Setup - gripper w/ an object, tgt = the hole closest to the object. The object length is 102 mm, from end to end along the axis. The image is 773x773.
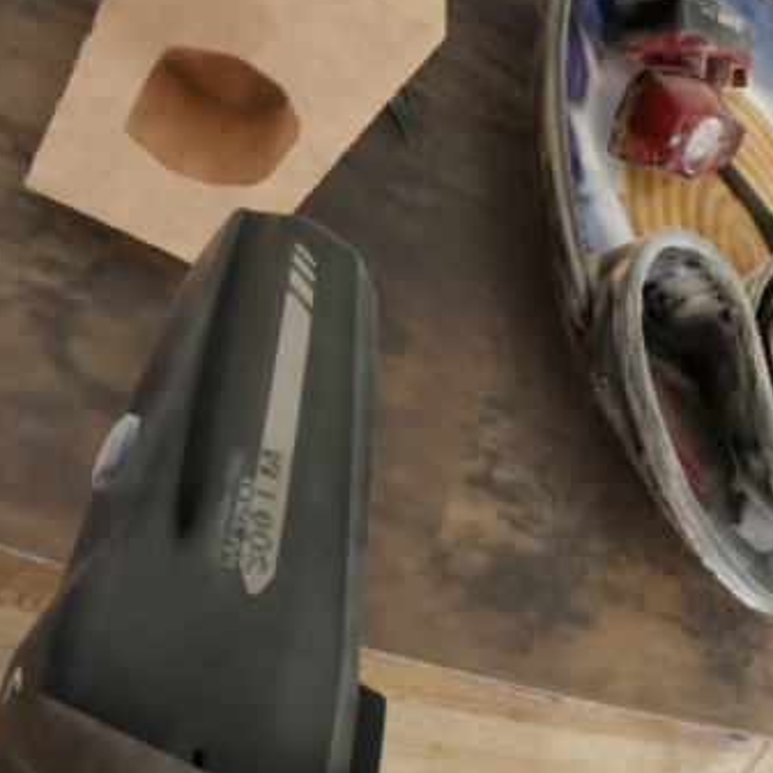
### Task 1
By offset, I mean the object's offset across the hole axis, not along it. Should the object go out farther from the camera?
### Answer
Yes

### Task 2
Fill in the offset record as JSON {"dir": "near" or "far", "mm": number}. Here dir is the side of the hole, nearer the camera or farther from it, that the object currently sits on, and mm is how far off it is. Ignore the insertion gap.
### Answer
{"dir": "near", "mm": 5}

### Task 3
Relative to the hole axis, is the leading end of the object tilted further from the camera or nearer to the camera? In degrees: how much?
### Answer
6.4° further

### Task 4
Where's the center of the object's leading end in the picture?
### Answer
(274, 279)

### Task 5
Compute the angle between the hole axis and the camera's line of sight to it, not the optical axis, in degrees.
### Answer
39.1

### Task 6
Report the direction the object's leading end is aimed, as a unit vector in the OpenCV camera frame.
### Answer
[0.19, -0.80, 0.57]

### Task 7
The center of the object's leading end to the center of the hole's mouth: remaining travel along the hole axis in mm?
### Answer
38 mm

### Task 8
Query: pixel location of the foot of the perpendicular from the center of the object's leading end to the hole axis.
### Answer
(157, 268)

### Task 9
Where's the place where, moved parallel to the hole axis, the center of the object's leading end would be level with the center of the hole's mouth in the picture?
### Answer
(308, 126)

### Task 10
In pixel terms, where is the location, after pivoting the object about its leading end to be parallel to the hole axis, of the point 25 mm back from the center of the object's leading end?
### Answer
(242, 418)

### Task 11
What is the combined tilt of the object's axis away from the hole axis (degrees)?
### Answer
6.4
